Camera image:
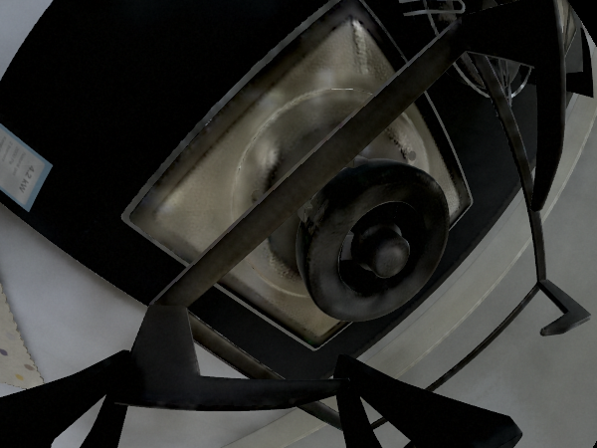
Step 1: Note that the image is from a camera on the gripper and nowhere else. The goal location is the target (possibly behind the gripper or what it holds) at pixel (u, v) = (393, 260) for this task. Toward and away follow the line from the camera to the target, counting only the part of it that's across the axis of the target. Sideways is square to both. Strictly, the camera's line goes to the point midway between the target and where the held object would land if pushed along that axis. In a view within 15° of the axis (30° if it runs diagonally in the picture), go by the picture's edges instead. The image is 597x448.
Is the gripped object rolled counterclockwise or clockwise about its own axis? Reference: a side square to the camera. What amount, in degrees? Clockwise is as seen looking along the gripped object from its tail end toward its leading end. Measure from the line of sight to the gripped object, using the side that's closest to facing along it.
Clockwise, 8 degrees

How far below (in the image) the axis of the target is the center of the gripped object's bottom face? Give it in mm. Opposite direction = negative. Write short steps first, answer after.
Leading end at [426, 297], target at [393, 260]
Gap along the axis ≈ 40.8 mm
Pushed straight on, it lands at [391, 261]
Its miss has a component of 2.4 px down in the image
Scale that way ≈ 1.44 px/mm
Offset = 2.4 / 1.44 = 1.7 mm
=> +1.7

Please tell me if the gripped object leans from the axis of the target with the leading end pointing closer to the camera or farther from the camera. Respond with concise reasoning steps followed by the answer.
If it were straight, the gripped object would be seen about 59° from end-on
It's seen about 51° from end-on
Its tail end leans 59 - 51 = 8° closer to the camera, so its leading end points farther from the camera
=> Farther
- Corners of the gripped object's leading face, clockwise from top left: [146, 305], [460, 14], [546, 280], [356, 437]
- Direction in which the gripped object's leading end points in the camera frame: [0.01, -0.40, 0.92]
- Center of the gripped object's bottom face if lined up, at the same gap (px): [428, 295]
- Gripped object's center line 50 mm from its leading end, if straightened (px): [477, 357]
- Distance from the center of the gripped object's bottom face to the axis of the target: 1.6 mm
